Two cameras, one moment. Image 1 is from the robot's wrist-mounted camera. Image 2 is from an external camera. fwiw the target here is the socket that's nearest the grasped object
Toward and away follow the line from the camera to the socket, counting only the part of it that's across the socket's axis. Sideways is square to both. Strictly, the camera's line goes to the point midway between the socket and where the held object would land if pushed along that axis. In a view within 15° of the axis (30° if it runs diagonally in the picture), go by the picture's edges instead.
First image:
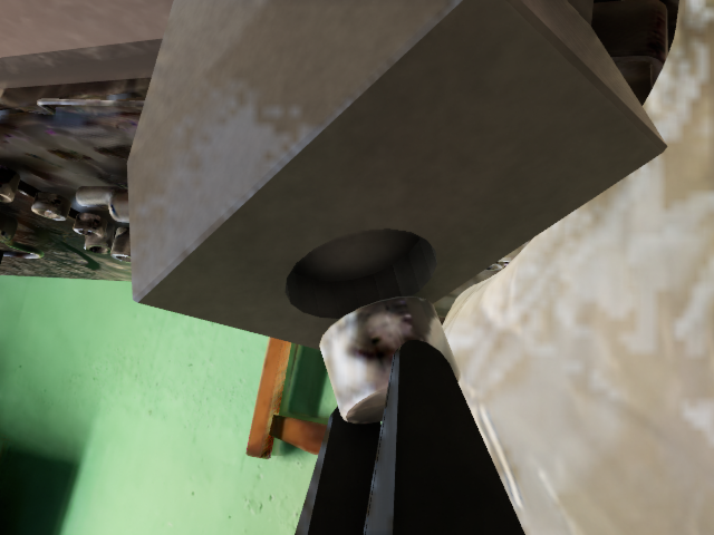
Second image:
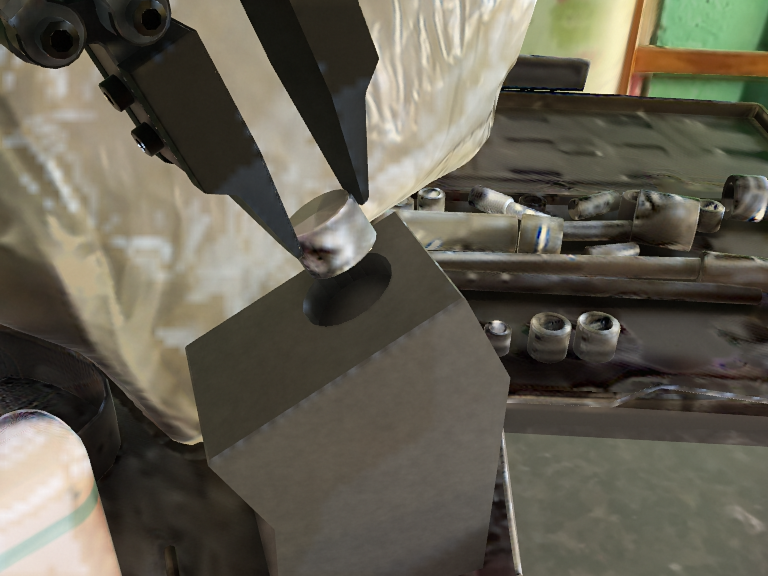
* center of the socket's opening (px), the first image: (362, 277)
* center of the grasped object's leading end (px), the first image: (376, 325)
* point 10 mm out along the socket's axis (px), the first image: (377, 336)
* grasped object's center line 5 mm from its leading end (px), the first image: (387, 354)
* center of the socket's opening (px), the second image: (346, 288)
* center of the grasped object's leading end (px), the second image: (343, 254)
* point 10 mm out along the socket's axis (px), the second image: (325, 257)
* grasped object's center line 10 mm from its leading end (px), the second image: (320, 220)
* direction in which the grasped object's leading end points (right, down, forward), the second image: [0.48, 0.74, 0.47]
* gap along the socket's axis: 5.0 mm
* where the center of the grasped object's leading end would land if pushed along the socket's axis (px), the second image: (353, 269)
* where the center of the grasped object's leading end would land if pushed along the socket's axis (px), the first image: (368, 297)
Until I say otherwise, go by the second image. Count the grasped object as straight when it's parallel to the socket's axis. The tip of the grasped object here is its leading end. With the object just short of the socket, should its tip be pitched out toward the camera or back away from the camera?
Back away from the camera
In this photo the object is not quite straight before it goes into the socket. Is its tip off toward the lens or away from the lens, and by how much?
Toward the lens, 8°
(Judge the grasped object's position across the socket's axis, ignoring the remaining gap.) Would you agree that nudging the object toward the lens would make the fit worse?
No
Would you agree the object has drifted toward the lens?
No
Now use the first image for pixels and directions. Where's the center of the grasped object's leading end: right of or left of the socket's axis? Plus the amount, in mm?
0.2 mm right
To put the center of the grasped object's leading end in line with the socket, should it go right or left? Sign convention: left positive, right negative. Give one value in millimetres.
0.2
